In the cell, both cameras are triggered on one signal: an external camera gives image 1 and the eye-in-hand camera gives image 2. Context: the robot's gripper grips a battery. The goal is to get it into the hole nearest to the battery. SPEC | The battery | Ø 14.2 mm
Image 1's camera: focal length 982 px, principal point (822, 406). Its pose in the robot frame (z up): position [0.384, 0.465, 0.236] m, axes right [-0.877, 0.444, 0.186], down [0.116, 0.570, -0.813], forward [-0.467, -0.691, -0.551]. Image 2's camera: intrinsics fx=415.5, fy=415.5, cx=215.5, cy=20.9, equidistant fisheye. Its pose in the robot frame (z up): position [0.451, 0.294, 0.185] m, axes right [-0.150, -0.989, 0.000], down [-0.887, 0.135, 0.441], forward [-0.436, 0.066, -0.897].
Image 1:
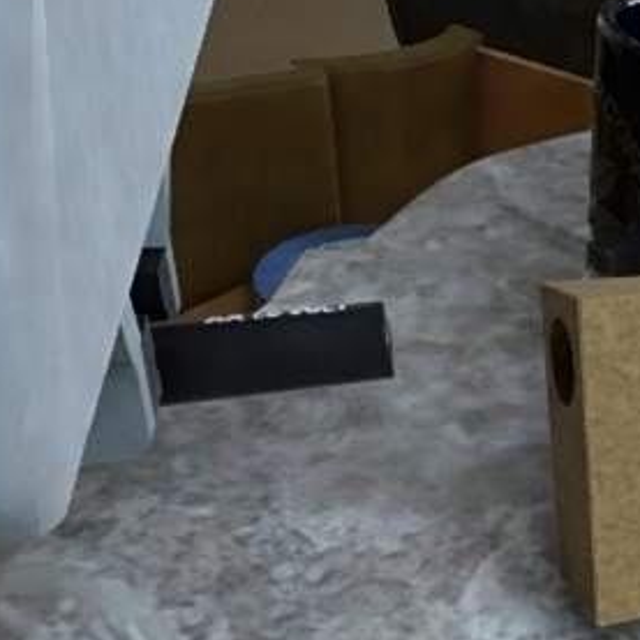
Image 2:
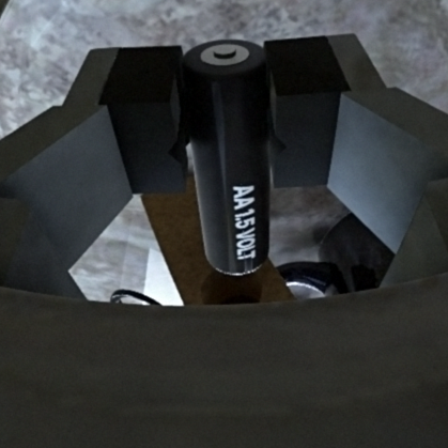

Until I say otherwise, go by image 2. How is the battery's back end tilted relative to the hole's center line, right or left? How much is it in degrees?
Right, 6°

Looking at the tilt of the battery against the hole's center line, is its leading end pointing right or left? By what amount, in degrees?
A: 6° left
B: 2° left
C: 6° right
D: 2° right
A

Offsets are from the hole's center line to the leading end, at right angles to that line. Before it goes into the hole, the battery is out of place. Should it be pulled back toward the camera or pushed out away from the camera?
Pushed out

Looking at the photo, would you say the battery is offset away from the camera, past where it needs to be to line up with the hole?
No

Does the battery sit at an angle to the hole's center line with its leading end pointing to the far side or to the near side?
Near side

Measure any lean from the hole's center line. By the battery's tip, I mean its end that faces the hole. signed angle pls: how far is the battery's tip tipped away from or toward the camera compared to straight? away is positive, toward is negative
-4°
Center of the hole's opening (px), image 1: (562, 361)
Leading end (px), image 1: (391, 339)
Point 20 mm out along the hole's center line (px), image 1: (453, 372)
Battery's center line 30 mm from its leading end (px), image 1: (200, 360)
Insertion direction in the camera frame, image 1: [0.88, -0.12, 0.47]
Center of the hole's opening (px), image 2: (231, 290)
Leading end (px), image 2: (237, 251)
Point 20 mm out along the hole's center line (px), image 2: (221, 256)
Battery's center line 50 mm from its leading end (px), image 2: (224, 51)
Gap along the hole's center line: 29.6 mm
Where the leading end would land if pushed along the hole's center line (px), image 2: (249, 303)
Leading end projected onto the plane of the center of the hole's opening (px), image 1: (556, 326)

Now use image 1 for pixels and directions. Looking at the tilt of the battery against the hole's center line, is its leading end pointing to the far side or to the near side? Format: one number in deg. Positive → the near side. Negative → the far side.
+7

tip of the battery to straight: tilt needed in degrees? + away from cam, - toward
+7°
